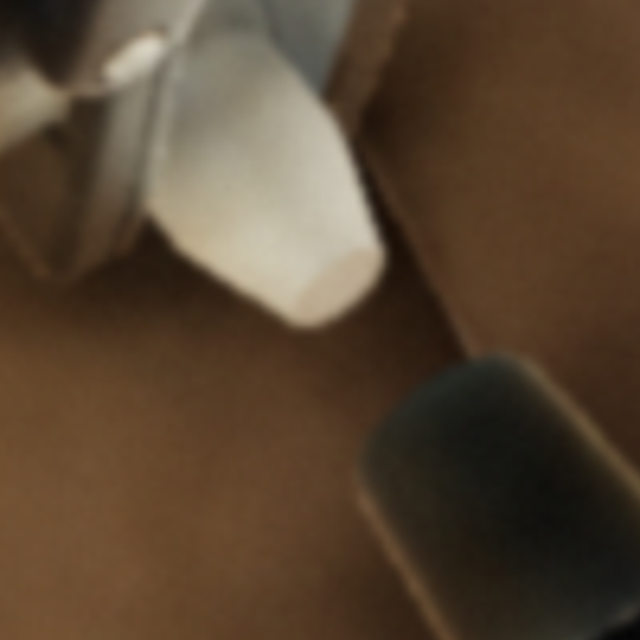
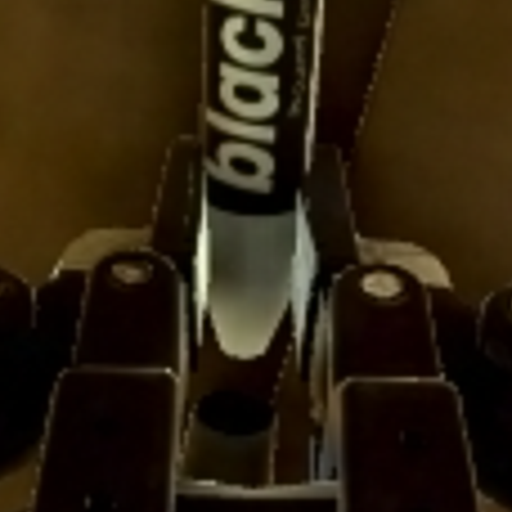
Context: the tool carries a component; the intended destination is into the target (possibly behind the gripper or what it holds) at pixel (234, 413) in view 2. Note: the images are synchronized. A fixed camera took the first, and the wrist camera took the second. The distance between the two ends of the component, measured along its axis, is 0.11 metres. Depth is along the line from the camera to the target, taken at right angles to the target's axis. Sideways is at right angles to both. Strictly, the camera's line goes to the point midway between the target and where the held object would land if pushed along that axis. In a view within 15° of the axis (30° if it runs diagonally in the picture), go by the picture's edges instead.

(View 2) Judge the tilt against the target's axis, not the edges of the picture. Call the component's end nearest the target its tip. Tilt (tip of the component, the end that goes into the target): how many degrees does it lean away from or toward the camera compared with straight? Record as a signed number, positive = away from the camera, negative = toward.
5.5°

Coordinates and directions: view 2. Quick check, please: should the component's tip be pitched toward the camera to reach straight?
Yes

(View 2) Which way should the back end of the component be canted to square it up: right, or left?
It should be canted right.

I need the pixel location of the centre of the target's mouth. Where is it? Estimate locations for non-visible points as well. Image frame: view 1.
[446, 432]

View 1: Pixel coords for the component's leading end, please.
[338, 286]

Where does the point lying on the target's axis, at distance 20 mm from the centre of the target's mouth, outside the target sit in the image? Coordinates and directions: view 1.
[298, 233]

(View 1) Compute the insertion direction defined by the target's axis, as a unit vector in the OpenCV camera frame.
[0.52, 0.75, -0.42]

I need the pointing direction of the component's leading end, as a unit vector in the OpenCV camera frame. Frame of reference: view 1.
[0.57, 0.76, -0.32]

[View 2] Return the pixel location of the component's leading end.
[243, 345]

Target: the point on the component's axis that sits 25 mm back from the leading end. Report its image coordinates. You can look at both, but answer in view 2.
[251, 214]

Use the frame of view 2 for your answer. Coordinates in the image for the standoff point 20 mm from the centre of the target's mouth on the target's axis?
[248, 316]

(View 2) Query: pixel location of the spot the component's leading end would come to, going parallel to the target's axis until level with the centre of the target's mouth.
[233, 414]

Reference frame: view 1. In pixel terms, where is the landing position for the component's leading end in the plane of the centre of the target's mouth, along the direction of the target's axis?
[445, 431]
